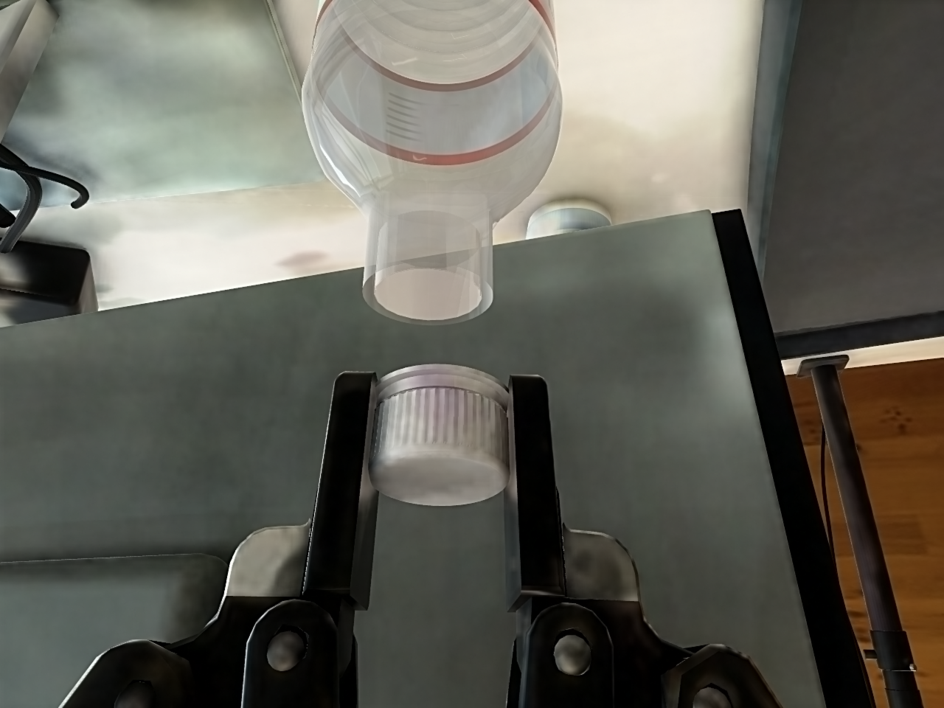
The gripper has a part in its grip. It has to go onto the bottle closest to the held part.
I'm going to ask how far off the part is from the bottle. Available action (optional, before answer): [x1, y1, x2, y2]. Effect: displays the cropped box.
[260, 220, 580, 540]
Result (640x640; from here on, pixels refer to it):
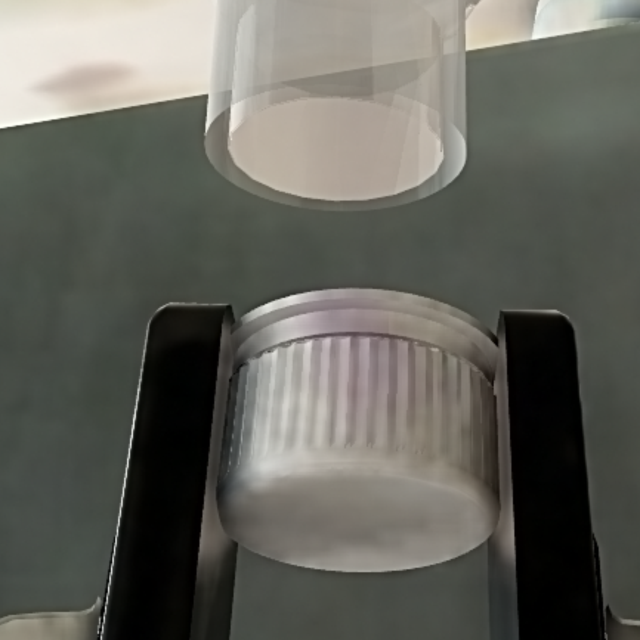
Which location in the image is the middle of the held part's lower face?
[362, 362]
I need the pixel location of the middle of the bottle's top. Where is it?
[336, 154]
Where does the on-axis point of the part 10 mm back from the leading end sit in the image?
[359, 458]
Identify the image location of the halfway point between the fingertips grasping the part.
[363, 345]
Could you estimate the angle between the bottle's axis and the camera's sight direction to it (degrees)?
61°
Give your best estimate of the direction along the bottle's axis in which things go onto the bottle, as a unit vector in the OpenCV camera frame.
[0.00, -0.92, 0.39]
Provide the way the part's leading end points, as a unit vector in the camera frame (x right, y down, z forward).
[0.00, -0.83, 0.56]
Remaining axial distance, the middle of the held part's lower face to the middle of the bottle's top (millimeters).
22.7 mm
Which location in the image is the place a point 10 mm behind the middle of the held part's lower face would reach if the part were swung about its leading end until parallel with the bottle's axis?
[360, 465]
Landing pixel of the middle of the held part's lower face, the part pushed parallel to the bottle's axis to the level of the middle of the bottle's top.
[367, 153]
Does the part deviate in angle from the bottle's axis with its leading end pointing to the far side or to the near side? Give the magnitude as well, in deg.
Far side, 11°
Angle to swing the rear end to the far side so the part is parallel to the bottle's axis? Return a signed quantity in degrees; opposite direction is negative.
+11
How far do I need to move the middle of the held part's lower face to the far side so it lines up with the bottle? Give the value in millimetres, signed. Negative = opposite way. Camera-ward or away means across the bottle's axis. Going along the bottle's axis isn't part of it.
+0.4
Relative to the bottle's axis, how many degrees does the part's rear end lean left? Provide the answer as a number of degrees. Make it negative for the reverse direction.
+1
